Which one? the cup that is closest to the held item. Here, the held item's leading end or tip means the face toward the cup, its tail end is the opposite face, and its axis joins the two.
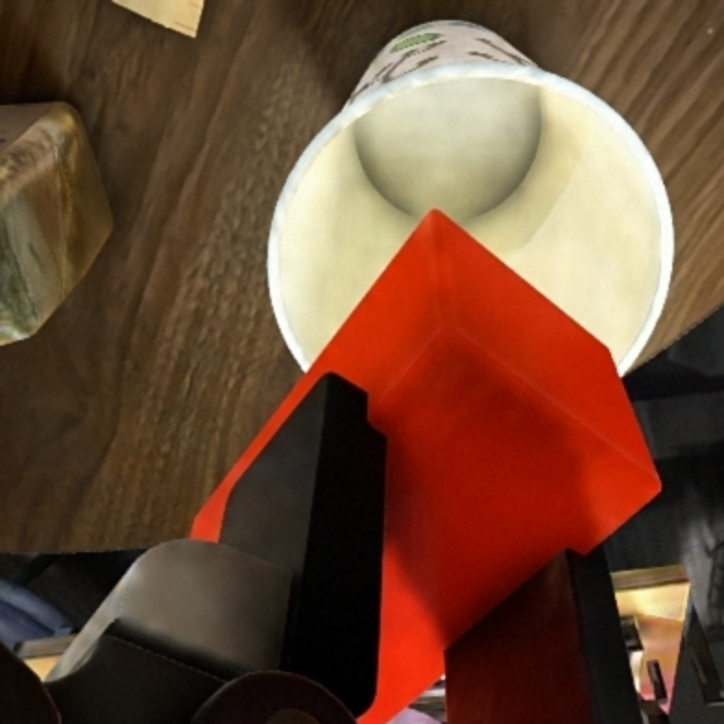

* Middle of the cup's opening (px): (471, 284)
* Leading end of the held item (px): (388, 438)
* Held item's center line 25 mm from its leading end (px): (390, 566)
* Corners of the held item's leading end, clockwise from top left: (431, 204), (616, 343), (358, 601), (190, 520)
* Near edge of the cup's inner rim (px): (460, 76)
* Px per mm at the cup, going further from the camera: 4.3
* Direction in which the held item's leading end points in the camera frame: [-0.04, -0.67, 0.75]
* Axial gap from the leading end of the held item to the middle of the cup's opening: 80 mm
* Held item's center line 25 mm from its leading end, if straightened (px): (388, 565)
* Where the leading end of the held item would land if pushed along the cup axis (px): (390, 210)
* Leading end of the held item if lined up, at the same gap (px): (508, 527)

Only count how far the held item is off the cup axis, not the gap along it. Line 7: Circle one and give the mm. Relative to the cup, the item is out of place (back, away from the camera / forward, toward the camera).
Forward, toward the camera, 18 mm
